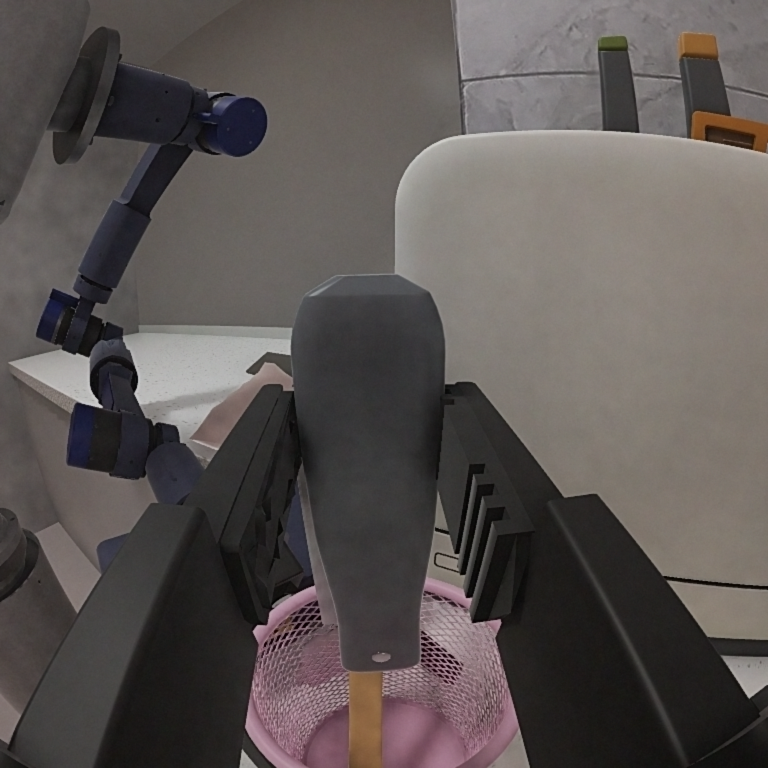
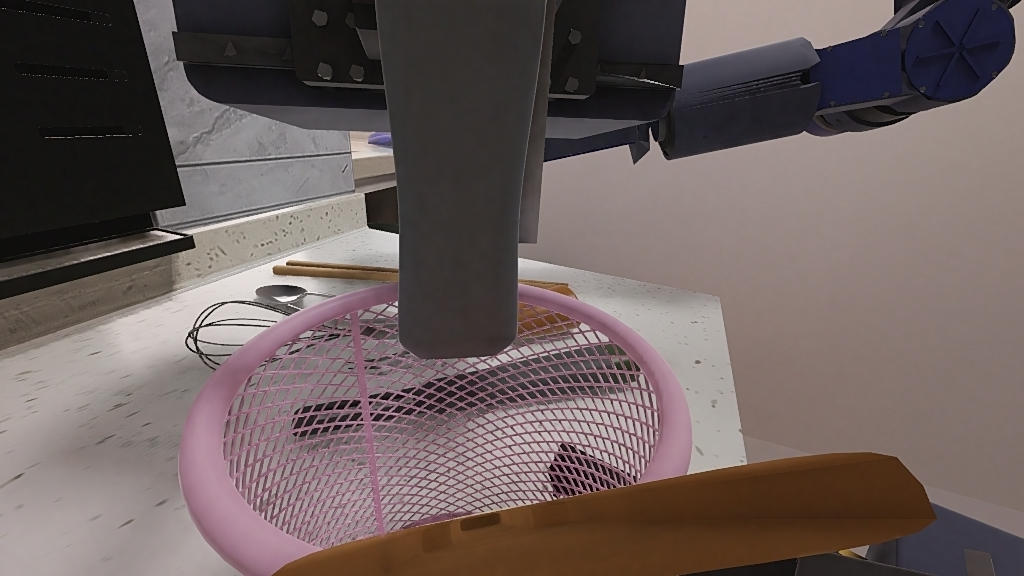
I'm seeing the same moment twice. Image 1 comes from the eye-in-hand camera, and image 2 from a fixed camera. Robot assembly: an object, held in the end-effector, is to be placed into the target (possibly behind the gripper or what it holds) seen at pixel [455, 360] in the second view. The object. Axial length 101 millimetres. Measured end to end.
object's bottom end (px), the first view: [380, 662]
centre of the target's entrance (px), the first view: [382, 664]
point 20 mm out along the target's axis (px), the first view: [381, 624]
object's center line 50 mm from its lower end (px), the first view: [374, 536]
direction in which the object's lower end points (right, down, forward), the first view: [0.02, 0.95, 0.31]
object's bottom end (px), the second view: [457, 349]
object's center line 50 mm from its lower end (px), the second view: [461, 55]
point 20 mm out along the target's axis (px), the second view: [455, 262]
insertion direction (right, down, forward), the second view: [-0.05, 0.92, 0.40]
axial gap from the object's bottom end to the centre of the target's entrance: 2.1 mm
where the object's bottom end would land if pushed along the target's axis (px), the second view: [457, 358]
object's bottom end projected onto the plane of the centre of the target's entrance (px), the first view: [380, 665]
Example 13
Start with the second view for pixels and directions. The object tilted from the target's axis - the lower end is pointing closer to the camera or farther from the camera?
closer
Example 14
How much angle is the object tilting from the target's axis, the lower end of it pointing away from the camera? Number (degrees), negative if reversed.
-3
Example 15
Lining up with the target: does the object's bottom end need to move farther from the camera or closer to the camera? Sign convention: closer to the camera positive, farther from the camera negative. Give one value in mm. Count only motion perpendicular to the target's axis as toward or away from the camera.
0.5
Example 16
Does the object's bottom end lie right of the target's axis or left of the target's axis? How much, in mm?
right, 0.4 mm
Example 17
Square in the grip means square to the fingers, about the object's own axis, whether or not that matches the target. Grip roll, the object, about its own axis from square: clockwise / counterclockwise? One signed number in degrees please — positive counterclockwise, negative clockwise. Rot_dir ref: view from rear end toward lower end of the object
1
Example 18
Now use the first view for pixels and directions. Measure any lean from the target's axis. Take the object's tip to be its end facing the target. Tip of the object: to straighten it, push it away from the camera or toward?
Toward
